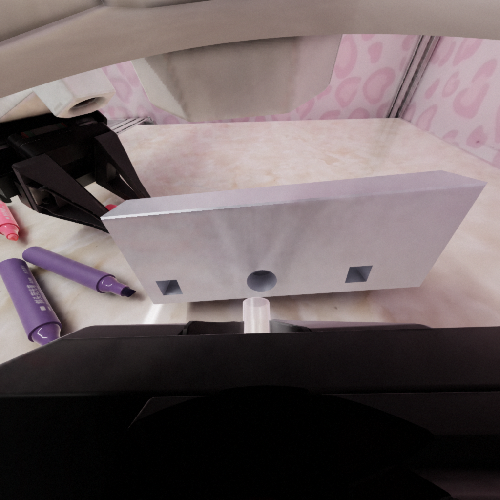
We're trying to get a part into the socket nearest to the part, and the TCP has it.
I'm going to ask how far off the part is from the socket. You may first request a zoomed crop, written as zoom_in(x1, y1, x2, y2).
zoom_in(200, 270, 300, 370)
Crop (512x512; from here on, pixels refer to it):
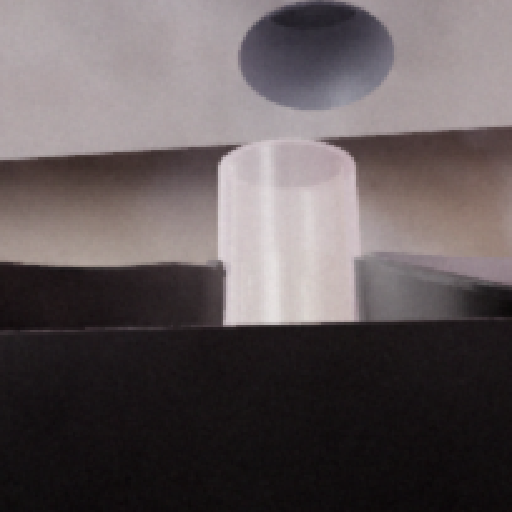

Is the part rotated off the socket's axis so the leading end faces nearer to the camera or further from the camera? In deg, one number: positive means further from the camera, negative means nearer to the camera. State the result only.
-16

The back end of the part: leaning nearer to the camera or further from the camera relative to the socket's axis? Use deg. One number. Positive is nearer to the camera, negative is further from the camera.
-16

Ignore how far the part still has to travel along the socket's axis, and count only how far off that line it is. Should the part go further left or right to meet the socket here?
right

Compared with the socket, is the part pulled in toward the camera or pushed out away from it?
Pushed out

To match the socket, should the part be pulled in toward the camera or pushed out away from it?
Pulled in

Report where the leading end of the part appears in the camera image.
(286, 166)

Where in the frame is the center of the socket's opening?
(316, 58)

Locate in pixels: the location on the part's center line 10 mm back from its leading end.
(289, 258)

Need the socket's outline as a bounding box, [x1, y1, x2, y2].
[239, 0, 394, 110]

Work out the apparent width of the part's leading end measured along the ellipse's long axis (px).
136

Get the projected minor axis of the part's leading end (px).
54

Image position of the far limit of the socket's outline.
(318, 110)

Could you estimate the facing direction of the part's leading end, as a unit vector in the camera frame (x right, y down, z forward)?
[-0.01, -0.78, 0.62]

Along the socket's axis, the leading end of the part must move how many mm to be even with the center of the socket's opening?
5.1 mm

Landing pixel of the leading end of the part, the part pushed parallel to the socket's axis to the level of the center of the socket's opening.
(285, 131)
